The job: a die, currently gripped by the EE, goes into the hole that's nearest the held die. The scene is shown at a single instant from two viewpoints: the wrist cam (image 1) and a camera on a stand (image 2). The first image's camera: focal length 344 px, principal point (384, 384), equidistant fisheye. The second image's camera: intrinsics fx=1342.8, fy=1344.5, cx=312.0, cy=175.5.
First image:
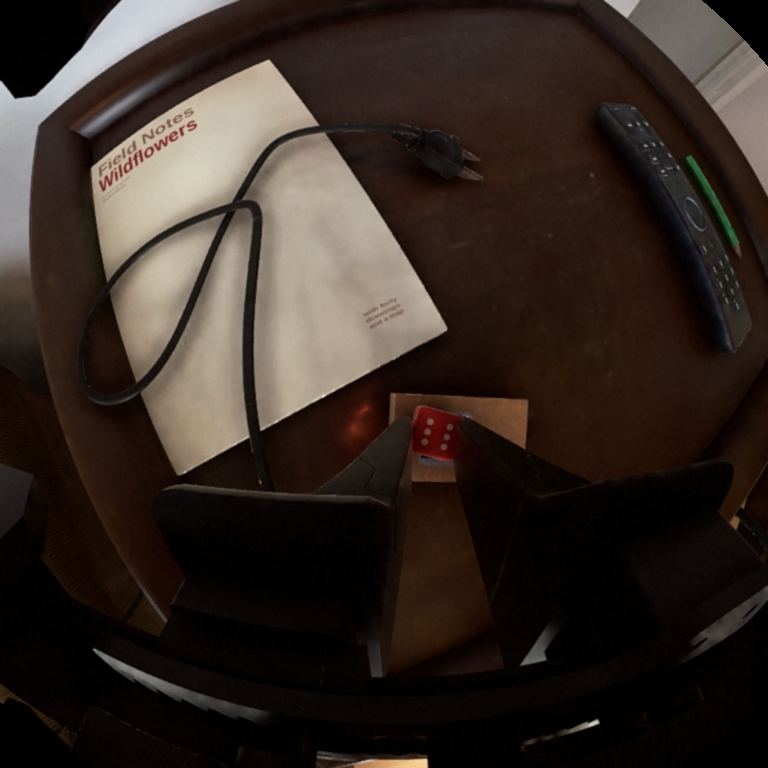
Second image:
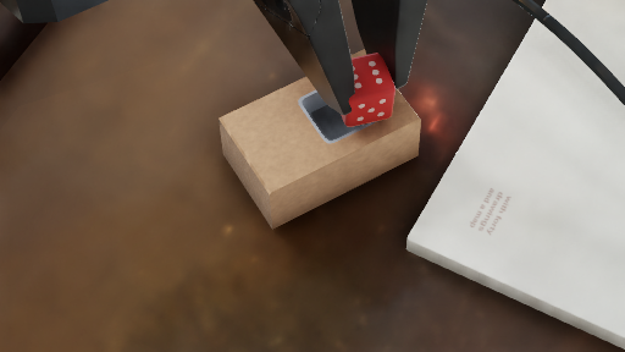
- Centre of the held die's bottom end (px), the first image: (430, 430)
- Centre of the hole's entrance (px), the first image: (445, 439)
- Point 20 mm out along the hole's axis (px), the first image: (462, 447)
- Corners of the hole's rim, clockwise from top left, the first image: (423, 413), (470, 415), (467, 463), (420, 462)
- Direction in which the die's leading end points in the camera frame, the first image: [-0.01, 0.05, 1.00]
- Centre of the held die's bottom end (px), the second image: (361, 104)
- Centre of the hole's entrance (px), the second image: (339, 109)
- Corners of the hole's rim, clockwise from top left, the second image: (298, 100), (349, 76), (379, 117), (328, 142)
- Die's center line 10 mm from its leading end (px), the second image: (364, 83)
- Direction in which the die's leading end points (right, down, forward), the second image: [-0.03, 0.54, 0.84]
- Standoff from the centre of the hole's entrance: 1.3 mm
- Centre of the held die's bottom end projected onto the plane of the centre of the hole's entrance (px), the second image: (361, 107)
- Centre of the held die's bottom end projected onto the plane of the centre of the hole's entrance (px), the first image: (429, 430)
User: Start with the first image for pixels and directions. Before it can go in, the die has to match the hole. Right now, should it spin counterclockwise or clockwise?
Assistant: counterclockwise
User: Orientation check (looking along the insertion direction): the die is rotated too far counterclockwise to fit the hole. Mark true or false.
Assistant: False
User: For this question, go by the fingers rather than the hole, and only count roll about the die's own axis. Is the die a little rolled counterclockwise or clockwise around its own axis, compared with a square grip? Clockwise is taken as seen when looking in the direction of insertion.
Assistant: Clockwise
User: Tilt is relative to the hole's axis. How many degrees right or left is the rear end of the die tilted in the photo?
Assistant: 3° left.
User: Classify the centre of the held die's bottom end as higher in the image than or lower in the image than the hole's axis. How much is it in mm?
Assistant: Higher, 3.1 mm
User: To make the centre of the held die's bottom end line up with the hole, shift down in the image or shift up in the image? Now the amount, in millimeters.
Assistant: Down, 3.1 mm
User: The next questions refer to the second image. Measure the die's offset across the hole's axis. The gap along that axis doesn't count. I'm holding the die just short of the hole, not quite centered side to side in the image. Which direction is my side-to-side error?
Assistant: Rightward.
